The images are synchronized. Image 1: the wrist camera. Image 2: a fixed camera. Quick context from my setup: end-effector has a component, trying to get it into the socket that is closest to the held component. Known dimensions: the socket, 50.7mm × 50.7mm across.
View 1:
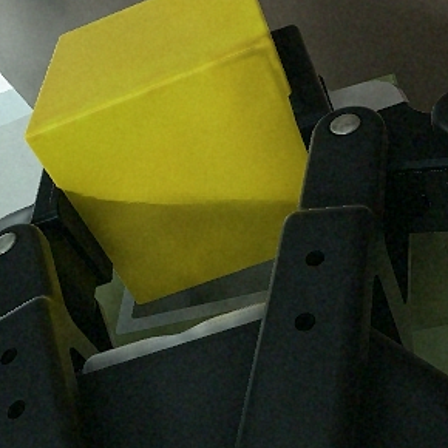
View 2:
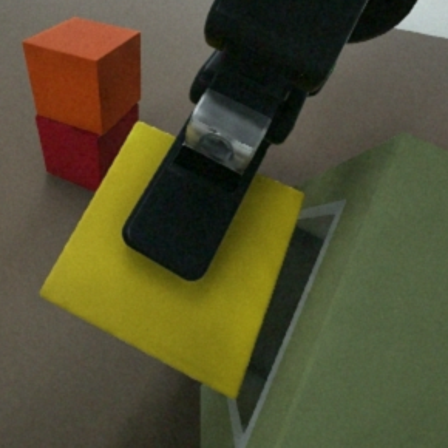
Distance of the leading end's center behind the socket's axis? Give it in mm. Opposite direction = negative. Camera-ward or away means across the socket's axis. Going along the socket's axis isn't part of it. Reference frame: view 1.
-0.5
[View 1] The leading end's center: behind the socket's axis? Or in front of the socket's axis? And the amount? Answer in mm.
In front, 0.5 mm
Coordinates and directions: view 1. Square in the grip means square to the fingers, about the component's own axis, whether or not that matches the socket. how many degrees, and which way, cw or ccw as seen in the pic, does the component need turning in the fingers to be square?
2° cw
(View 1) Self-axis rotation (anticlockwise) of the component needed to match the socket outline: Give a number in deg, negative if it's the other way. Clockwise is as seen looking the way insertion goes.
-9
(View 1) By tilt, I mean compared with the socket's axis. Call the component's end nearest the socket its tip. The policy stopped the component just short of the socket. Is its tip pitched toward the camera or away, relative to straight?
Its tip is pitched toward the camera.
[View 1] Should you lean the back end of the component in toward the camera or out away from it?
toward
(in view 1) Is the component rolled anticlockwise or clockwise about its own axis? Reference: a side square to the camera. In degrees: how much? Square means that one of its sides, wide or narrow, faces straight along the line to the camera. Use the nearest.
Clockwise, 11°
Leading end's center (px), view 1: (229, 205)
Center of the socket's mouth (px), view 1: (234, 219)
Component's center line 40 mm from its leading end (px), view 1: (163, 71)
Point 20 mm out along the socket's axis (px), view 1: (205, 162)
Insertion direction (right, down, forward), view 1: [0.35, 0.73, 0.58]
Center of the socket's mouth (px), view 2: (271, 298)
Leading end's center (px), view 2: (254, 287)
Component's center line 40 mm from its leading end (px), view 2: (132, 228)
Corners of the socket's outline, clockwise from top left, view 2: (286, 221), (335, 213), (243, 436), (226, 356)
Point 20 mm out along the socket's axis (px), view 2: (208, 264)
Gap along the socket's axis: 5.3 mm
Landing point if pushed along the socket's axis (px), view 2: (271, 296)
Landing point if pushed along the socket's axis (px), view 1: (236, 219)
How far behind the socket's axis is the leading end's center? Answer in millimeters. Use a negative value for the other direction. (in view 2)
0.5
